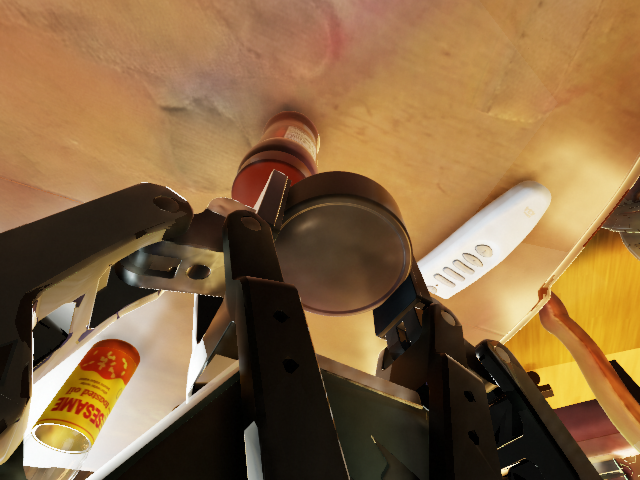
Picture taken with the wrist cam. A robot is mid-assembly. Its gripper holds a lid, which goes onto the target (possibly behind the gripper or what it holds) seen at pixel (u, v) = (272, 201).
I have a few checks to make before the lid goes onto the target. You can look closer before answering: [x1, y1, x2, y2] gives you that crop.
[150, 10, 460, 320]
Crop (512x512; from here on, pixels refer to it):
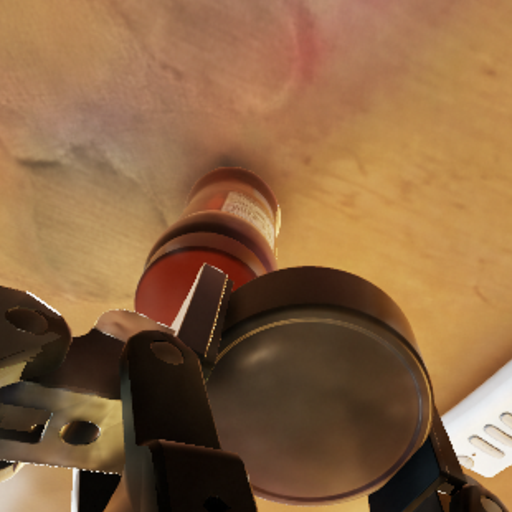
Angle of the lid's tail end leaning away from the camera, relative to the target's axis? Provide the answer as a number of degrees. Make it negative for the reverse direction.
1
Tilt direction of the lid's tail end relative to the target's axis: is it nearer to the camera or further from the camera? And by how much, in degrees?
1° further
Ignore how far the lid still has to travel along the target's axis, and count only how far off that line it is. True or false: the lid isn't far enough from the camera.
True
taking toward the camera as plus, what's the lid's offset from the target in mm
+9.5 mm
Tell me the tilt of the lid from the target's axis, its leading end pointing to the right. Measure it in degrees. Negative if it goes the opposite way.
1
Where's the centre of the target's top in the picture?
(202, 316)
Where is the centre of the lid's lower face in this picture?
(307, 369)
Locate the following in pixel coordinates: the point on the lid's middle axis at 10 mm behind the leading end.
(307, 394)
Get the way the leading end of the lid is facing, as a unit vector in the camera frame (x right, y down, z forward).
[0.03, -0.55, 0.83]
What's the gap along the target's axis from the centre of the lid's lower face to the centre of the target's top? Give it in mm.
38.3 mm
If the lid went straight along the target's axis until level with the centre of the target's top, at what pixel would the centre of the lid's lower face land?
(302, 299)
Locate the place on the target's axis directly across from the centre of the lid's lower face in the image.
(180, 388)
